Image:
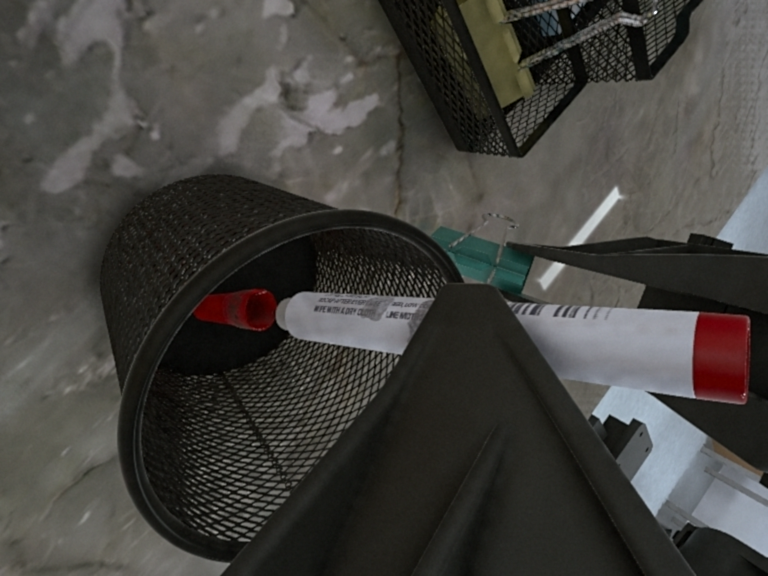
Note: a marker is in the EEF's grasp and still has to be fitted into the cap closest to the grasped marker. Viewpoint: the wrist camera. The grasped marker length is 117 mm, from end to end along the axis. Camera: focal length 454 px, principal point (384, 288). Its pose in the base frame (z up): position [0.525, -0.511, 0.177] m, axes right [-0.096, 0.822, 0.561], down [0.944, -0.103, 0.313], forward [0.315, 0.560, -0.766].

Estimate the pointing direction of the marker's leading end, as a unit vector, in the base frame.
[0.25, -0.25, -0.93]
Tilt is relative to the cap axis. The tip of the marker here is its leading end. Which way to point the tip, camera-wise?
Toward the camera.
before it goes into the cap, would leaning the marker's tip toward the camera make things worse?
no
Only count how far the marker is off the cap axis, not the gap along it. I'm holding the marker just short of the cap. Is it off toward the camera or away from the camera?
It's off toward the camera.
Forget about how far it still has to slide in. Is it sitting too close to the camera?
Yes
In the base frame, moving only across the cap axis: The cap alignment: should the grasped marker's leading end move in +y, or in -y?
+y
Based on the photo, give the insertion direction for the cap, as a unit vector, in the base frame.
[0.27, -0.35, -0.90]
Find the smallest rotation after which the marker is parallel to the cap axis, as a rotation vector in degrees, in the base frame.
[-5, -1, -1]
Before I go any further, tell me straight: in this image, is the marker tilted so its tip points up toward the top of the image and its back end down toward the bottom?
Yes
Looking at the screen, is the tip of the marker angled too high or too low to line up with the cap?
Too high
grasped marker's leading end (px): (273, 312)
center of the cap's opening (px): (261, 309)
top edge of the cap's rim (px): (262, 291)
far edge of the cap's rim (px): (275, 310)
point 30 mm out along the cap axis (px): (326, 311)
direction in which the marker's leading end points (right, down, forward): [-0.76, -0.02, 0.65]
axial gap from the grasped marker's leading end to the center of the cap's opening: 0.0124 m
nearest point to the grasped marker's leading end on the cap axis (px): (286, 310)
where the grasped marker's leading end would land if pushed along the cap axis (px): (248, 311)
